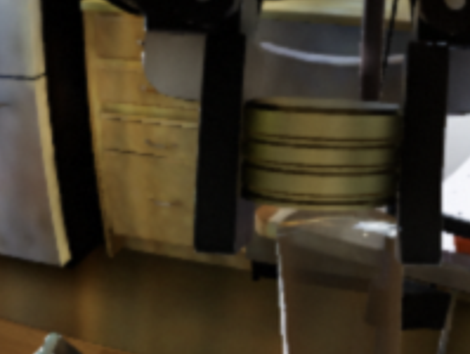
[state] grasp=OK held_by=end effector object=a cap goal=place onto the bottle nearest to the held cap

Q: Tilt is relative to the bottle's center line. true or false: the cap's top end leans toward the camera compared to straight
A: false

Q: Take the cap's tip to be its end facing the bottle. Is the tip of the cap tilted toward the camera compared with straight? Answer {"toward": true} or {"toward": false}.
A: {"toward": true}

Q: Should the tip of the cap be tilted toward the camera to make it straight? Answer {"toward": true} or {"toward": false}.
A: {"toward": false}

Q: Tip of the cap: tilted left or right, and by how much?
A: Left by 2°

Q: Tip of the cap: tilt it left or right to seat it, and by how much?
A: Right by 2°

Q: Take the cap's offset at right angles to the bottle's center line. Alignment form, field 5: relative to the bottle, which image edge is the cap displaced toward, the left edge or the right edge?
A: Left edge

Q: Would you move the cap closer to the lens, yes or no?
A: No

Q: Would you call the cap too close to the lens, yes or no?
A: Yes
